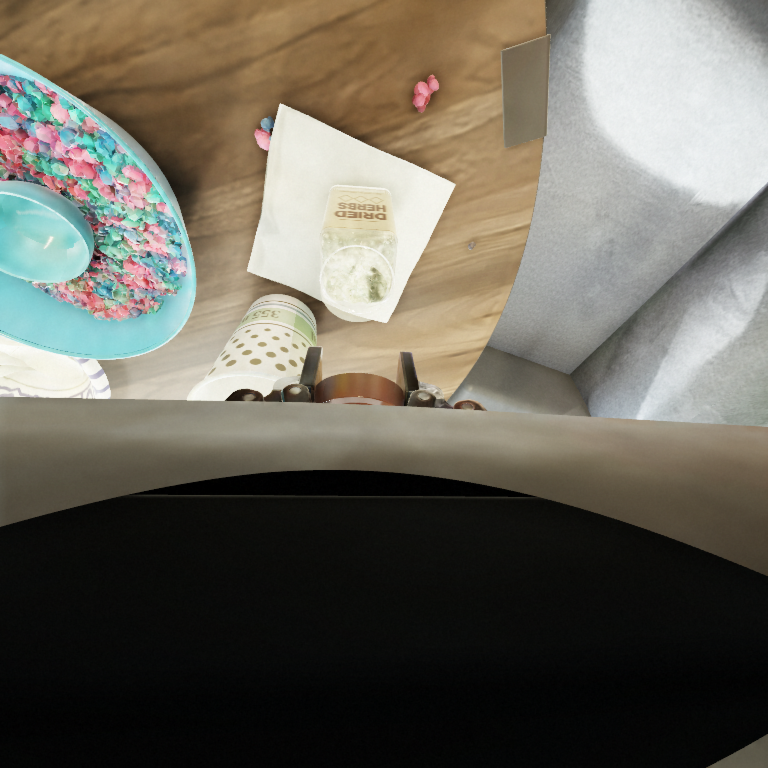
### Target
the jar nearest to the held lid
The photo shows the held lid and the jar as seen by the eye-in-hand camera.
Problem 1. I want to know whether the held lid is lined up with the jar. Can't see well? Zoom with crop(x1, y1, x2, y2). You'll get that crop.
crop(210, 180, 530, 500)
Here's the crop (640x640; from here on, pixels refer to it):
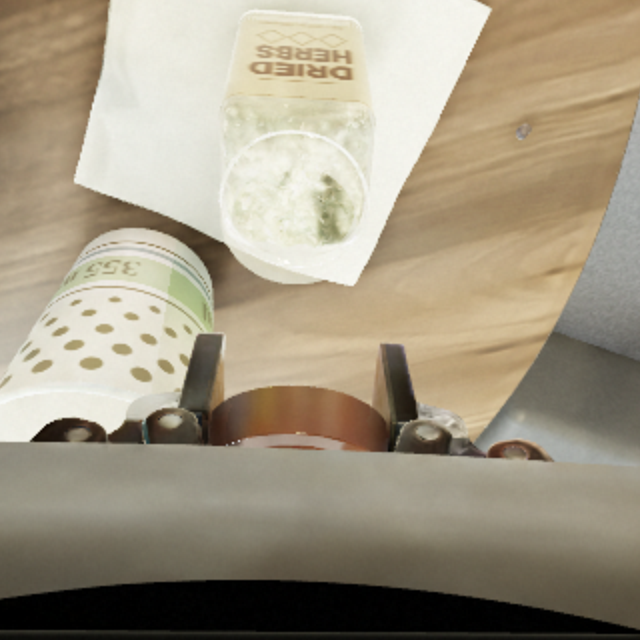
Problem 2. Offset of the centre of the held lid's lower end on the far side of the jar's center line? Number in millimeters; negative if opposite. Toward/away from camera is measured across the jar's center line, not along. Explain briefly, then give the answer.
Leading end at [298, 432], jar at [294, 223]
Gap along the axis ≈ 42.2 mm
Pushed straight on, it lands at [300, 328]
Its miss has a component of 104.4 px away from the camera
Scale that way ≈ 3.07 px/mm
Offset = 104.4 / 3.07 = 34.0 mm
=> +34.0
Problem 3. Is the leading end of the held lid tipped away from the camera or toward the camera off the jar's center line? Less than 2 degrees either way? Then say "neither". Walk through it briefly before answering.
If it were straight, the held lid would be seen about 46° from end-on
It's seen about 61° from end-on
Its back end leans 61 - 46 = 15° away from the camera, so its leading end points toward the camera
=> Toward
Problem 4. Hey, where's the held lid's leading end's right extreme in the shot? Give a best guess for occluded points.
[388, 436]
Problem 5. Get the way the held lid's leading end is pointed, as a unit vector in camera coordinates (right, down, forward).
[0.01, -0.86, 0.51]
